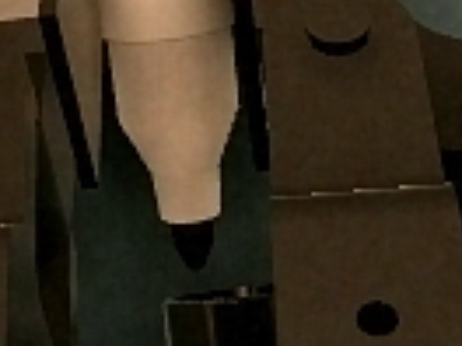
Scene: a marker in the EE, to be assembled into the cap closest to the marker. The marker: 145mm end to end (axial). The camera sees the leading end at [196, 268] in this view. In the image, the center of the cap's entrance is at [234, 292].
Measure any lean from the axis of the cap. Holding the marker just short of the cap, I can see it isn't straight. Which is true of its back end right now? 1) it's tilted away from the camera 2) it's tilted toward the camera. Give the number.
2

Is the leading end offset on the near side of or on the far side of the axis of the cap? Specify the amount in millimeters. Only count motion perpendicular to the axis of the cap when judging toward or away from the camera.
Can't tell exactly from this view: probably between 4.0 mm to the far side and 24.0 mm to the far side. A closer look or another angle would help.

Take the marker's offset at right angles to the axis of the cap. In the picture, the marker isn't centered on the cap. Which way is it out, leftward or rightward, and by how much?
Leftward, 3.6 mm
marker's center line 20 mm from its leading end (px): [175, 85]
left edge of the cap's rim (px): [170, 300]
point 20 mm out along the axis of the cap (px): [209, 97]
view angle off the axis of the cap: 86°
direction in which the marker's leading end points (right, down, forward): [0.12, 0.99, 0.09]
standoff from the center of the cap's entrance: 2.5 mm
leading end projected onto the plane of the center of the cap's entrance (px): [199, 291]
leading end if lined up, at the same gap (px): [231, 267]
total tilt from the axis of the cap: 16°
